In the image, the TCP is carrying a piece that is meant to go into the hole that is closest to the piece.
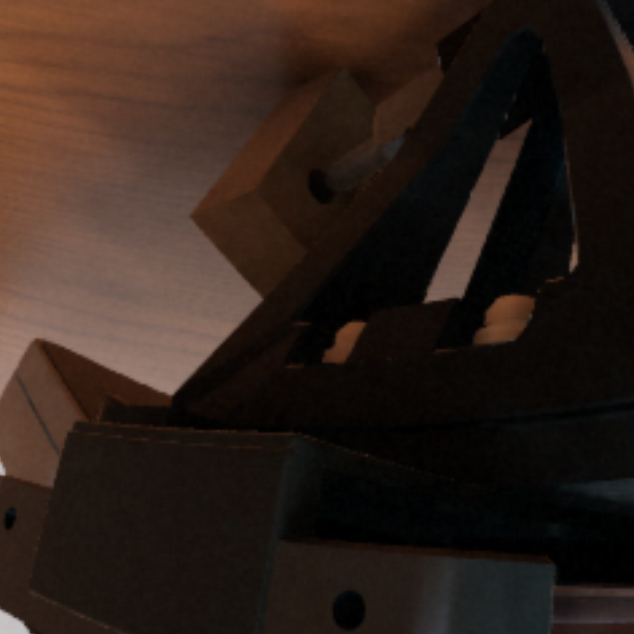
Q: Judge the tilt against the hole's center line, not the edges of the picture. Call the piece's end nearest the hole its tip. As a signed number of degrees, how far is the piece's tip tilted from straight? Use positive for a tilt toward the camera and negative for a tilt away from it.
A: +7.4°
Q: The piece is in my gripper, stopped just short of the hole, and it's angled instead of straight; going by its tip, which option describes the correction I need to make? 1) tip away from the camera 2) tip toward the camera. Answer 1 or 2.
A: 1
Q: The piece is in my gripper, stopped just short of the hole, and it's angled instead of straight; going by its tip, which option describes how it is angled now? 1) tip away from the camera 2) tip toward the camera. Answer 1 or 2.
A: 2
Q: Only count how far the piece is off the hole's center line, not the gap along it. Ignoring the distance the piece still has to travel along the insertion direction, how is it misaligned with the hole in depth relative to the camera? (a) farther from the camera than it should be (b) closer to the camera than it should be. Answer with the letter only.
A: a
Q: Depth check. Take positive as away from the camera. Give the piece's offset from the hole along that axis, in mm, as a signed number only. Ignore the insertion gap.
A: +1.6
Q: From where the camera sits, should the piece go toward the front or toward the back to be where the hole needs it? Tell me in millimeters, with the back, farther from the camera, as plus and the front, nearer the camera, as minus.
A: -1.6 mm
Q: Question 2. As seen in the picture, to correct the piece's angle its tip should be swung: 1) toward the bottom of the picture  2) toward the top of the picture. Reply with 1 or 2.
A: 2
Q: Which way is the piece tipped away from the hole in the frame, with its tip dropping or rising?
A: dropping
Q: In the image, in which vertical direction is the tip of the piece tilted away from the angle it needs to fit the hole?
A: Down
